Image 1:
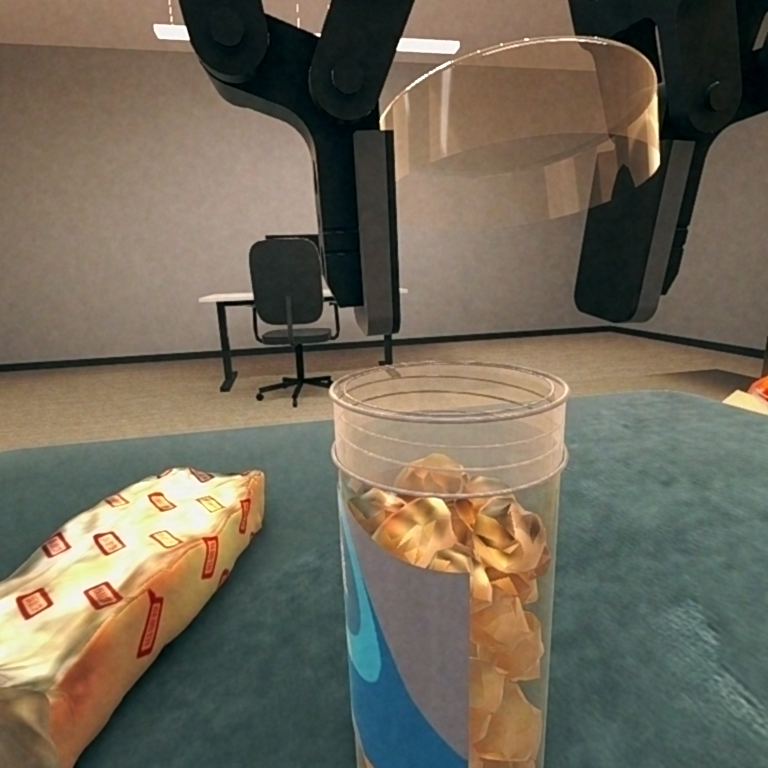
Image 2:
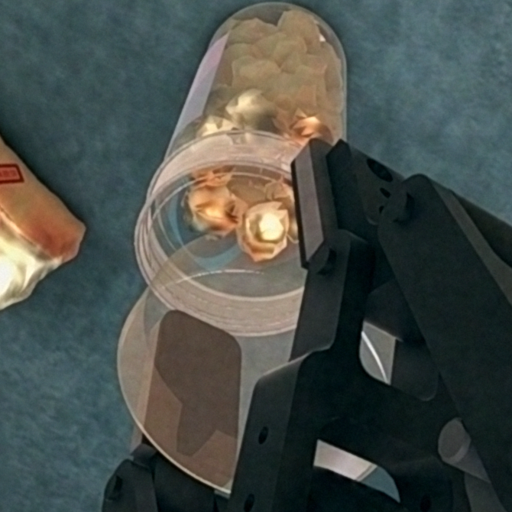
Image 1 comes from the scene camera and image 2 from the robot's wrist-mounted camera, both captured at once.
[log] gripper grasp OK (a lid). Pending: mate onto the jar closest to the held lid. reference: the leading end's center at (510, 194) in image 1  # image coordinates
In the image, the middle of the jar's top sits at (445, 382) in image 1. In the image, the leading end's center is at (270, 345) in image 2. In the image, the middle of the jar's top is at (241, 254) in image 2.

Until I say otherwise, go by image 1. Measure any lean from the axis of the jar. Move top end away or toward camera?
toward
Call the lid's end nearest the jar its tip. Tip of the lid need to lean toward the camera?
No
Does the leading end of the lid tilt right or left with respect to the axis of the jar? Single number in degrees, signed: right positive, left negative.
4.0
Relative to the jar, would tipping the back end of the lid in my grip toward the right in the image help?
Yes
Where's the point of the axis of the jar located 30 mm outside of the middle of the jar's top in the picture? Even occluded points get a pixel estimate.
(444, 250)
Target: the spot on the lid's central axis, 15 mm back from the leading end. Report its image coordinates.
(506, 121)
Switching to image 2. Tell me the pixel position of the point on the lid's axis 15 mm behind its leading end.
(251, 394)
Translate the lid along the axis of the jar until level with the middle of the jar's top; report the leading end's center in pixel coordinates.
(283, 228)
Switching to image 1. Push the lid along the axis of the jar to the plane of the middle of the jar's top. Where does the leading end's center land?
(505, 382)
